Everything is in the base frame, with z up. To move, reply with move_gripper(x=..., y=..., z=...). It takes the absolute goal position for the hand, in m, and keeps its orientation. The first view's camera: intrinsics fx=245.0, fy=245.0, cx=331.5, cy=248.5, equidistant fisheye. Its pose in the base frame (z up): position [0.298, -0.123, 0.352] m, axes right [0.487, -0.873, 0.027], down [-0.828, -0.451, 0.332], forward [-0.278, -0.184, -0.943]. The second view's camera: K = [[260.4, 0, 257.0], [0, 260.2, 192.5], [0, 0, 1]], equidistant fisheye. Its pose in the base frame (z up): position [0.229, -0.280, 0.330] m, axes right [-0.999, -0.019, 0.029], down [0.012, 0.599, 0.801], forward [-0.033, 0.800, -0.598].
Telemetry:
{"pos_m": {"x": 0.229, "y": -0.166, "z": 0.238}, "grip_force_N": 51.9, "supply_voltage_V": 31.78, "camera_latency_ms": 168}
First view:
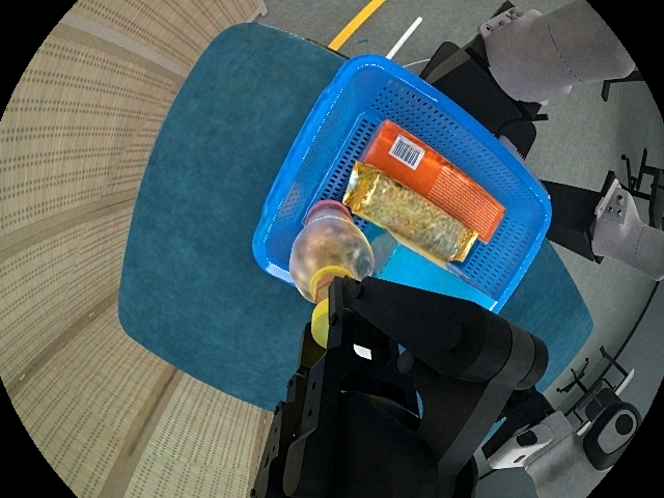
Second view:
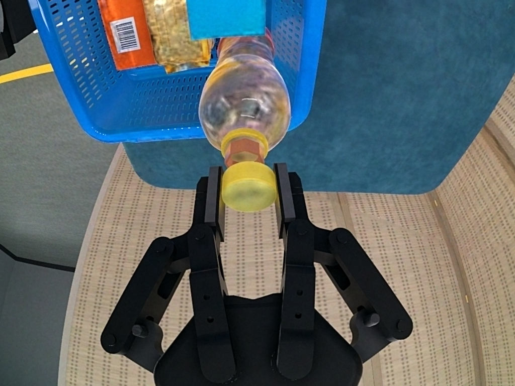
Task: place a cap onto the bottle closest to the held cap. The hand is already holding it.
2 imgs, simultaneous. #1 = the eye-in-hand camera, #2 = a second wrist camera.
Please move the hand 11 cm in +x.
move_gripper(x=0.339, y=-0.166, z=0.238)
